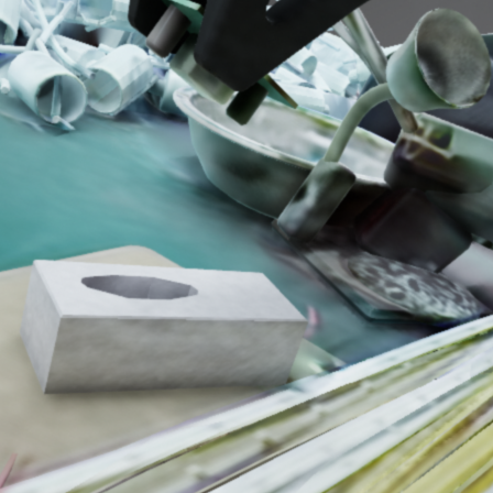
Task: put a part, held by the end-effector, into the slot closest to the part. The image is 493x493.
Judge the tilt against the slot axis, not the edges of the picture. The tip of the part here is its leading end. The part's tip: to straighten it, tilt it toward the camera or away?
Away, by 20.2°.
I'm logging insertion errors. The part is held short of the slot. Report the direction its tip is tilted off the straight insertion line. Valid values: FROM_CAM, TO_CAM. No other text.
TO_CAM
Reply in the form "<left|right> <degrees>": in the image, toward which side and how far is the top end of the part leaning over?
right 18.6
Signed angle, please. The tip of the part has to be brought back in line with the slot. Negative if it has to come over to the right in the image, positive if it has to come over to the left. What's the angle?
-18.6°
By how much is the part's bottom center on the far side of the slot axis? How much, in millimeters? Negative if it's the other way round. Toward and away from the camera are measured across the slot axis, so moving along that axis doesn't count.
-6.0
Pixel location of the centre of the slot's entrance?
(142, 287)
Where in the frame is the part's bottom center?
(196, 89)
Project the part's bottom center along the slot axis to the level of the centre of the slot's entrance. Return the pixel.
(141, 297)
